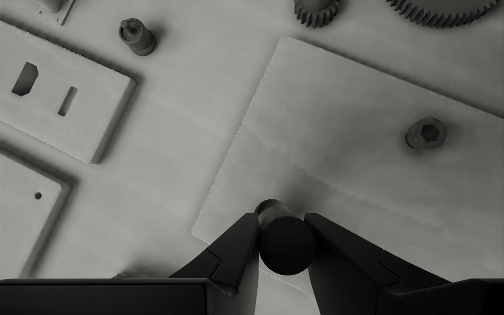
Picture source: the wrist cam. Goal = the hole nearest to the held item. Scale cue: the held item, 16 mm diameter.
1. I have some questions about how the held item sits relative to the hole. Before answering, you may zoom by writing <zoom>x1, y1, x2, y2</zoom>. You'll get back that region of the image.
<zoom>220, 180, 320, 280</zoom>
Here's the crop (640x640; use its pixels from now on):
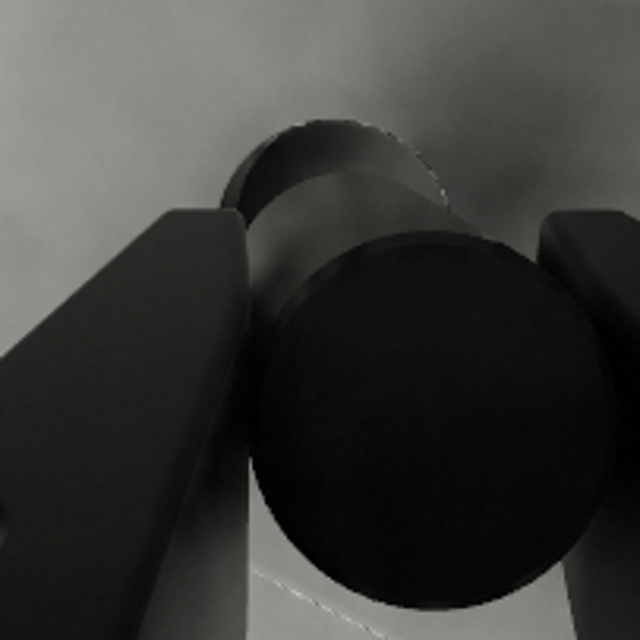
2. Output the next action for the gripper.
Tilt the held item's back end 7° left, pivoting on its leading end. Move the held item 1.6 mm left and 2.7 mm toward the top of the picture. Then push it straight in.
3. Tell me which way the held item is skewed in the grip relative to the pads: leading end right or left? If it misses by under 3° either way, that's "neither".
neither
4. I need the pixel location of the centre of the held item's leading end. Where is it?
[349, 293]
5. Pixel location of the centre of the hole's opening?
[334, 239]
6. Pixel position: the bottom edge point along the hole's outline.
[334, 360]
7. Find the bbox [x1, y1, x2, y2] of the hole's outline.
[217, 120, 451, 359]
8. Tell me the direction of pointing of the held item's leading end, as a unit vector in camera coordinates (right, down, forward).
[0.00, 0.10, 1.00]
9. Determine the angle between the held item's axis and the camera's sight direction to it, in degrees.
7°
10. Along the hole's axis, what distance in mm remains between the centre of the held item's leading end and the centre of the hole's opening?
Unclear when looking along the axis: roughly 0 to 12 mm. A look from the side would help.
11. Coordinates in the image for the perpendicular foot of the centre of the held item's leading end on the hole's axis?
[325, 252]
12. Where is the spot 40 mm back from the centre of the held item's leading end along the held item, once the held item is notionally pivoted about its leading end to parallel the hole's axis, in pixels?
[310, 387]
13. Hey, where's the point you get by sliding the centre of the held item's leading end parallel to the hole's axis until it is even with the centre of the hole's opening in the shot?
[356, 277]
